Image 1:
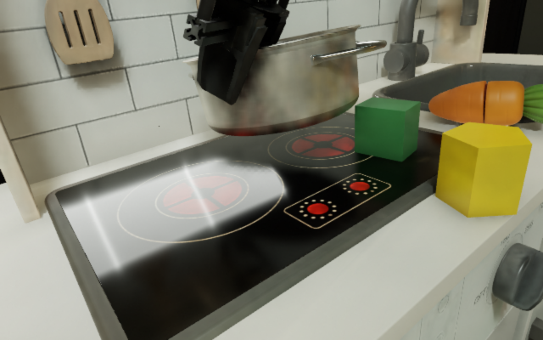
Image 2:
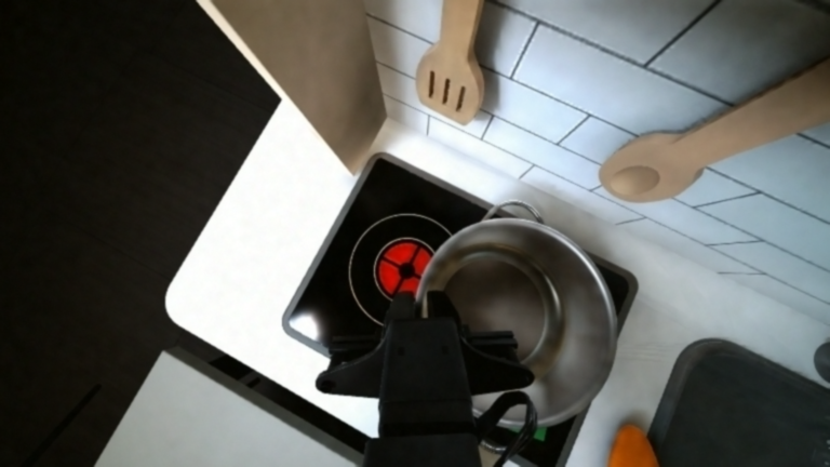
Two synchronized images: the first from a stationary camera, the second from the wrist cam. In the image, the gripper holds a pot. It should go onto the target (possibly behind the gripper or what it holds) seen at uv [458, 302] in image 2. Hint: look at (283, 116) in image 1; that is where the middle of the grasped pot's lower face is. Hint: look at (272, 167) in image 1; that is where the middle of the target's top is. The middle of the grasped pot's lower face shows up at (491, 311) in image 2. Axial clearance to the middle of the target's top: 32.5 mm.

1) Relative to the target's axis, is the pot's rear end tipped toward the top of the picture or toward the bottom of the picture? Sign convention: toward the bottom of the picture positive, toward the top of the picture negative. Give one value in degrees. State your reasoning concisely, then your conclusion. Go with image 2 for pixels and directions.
Leading end at (491, 311)
50 mm back along its center line: (514, 314)
If it were straight, that would be at (513, 324)
The difference has a component of 10.0 px toward the top of the picture
At about 1.69 px/mm, that's 10.0 / 1.69 = 5.9 mm
Its rear end leans asin(5.9 / 50) = 7° that way, so its leading end points toward the bottom of the picture
=> -7
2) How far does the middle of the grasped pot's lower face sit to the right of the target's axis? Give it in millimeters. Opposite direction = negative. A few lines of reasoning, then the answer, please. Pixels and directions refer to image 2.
Leading end at (491, 311), target at (458, 302)
Gap along the axis ≈ 32.5 mm
Pushed straight on, it lands at (482, 305)
Its miss has a component of 24.1 px to the right
Scale that way ≈ 1.1 px/mm
Offset = 24.1 / 1.1 = 21.9 mm
=> 21.9
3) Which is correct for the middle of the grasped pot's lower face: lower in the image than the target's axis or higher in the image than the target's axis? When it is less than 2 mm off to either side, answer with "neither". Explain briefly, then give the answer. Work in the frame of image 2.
Leading end at (491, 311), target at (458, 302)
Gap along the axis ≈ 32.5 mm
Pushed straight on, it lands at (482, 305)
Its miss has a component of 3.0 px toward the bottom of the picture
Scale that way ≈ 1.13 px/mm
Offset = 3.0 / 1.13 = 2.7 mm
=> lower
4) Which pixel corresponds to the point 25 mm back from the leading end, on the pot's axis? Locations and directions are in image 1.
(277, 82)
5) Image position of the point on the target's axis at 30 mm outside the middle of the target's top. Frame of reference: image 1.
(268, 128)
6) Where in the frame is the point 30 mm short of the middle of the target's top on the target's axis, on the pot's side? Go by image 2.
(463, 307)
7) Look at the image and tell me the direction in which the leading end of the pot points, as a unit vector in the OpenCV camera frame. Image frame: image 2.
[0.00, 0.24, 0.97]
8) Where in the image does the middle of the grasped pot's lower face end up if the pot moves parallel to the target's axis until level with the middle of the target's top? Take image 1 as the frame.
(287, 156)
